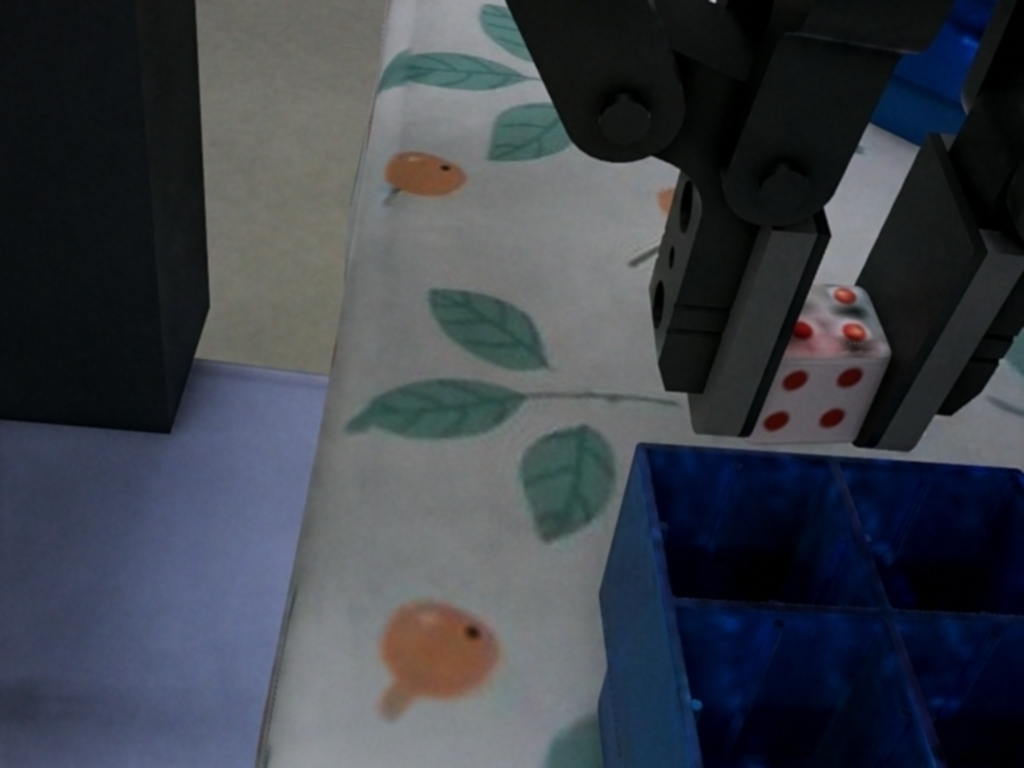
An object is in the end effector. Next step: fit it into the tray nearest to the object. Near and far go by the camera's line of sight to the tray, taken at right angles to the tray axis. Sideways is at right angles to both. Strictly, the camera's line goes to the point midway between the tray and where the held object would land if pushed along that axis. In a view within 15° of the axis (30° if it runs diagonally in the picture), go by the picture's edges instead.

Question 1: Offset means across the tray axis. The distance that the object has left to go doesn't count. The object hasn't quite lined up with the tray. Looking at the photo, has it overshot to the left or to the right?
It has overshot to the left.
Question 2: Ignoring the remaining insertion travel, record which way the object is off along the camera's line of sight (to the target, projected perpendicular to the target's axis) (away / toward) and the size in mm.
Away, 4.3 mm
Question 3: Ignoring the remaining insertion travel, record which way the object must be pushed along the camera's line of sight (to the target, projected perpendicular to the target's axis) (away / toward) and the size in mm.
Toward, 4.3 mm
